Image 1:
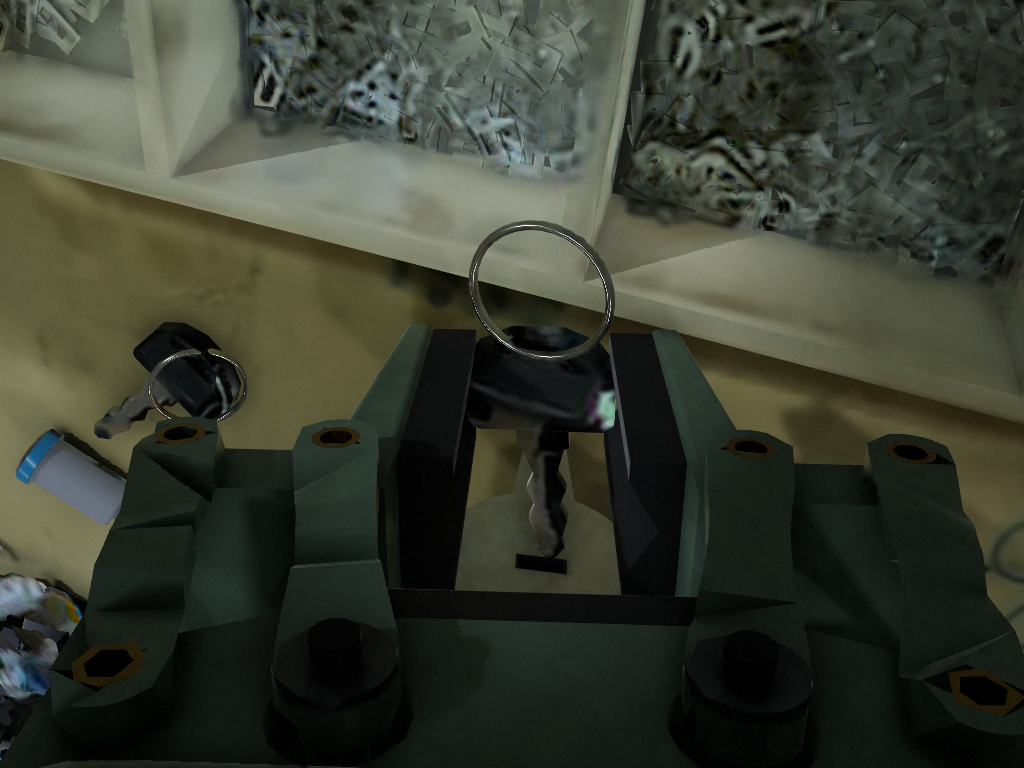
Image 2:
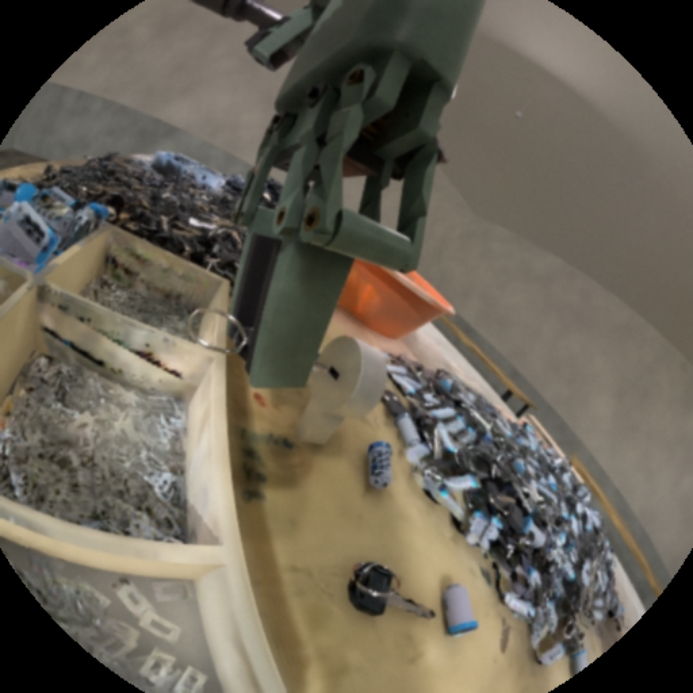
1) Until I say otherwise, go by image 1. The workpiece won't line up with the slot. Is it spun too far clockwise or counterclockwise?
It's spun 5° too far clockwise.

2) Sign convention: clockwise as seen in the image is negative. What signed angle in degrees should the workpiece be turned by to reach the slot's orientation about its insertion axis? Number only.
5

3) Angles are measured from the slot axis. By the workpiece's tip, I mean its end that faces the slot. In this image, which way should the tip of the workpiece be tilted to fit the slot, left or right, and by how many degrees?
Left, 11 degrees

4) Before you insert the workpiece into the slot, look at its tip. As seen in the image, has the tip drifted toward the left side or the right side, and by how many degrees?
The right side, 11 degrees

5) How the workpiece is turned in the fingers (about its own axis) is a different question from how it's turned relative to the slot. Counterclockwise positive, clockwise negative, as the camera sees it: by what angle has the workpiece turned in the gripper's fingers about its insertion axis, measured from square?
-6°

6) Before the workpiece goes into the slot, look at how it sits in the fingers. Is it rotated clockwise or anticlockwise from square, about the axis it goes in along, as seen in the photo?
It's rotated clockwise from square.

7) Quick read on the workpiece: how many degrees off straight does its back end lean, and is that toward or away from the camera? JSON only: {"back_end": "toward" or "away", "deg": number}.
{"back_end": "toward", "deg": 3}

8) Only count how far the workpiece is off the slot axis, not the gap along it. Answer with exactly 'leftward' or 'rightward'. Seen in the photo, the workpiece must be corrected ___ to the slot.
leftward

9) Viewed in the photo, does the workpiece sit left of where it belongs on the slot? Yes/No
No

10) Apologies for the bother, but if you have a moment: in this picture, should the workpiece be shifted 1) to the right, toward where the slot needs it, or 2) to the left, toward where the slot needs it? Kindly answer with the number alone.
2
